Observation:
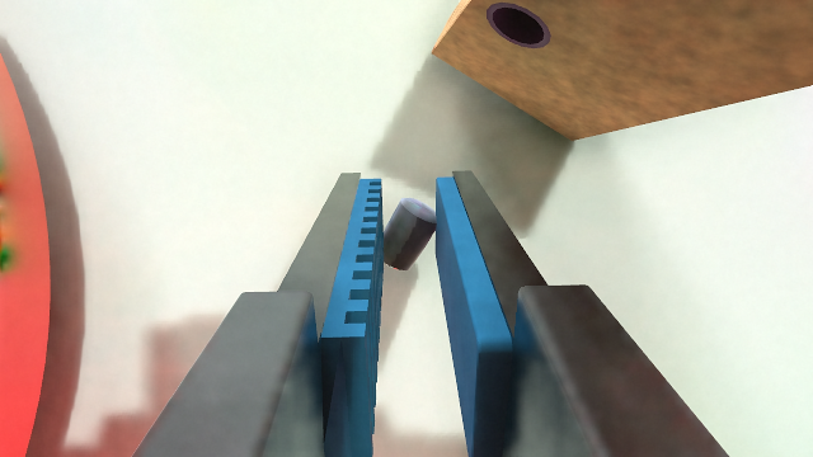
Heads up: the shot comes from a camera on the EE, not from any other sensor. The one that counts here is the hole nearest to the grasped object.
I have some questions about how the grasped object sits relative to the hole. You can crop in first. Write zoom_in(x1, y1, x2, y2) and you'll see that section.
zoom_in(310, 0, 740, 430)
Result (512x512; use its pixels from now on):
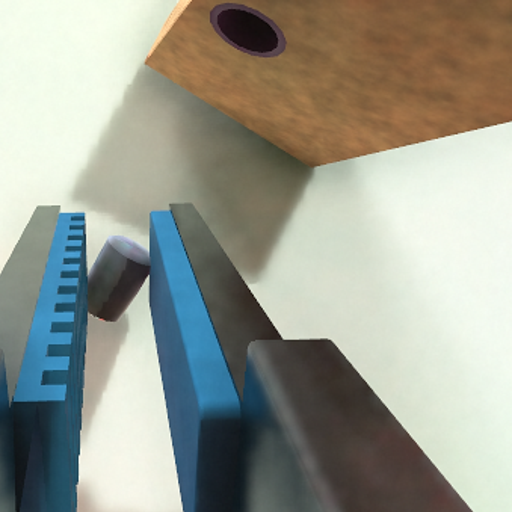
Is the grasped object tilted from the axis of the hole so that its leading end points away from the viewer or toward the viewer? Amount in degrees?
toward, 22 deg
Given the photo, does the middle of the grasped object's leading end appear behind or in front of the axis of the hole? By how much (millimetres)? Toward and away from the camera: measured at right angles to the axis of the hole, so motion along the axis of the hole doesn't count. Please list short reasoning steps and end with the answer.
Leading end at (133,247), hole at (247,31)
Gap along the axis ≈ 35.4 mm
Pushed straight in, it lands at (238,49)
Its miss has a component of 20.3 px away from the viewer
Scale that way ≈ 3.29 px/mm
Offset = 20.3 / 3.29 = 6.2 mm
So: behind, 6.2 mm
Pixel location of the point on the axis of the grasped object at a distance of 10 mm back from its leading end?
(104,298)
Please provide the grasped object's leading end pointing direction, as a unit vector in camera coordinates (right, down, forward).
[0.46, -0.82, -0.35]
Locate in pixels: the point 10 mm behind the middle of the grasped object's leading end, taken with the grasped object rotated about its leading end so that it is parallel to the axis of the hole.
(103,303)
